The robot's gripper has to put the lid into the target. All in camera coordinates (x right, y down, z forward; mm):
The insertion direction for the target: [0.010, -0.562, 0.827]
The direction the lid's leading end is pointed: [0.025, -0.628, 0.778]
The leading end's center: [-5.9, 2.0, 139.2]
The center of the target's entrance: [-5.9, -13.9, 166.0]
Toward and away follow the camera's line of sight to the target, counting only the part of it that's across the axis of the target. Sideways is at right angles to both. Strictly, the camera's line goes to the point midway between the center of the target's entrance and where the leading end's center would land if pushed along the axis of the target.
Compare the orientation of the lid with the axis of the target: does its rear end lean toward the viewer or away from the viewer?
away

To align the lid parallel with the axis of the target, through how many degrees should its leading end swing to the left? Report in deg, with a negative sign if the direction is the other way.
0

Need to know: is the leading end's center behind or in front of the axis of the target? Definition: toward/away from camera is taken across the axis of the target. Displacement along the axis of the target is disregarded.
in front

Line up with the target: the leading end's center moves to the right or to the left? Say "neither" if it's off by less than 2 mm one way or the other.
neither
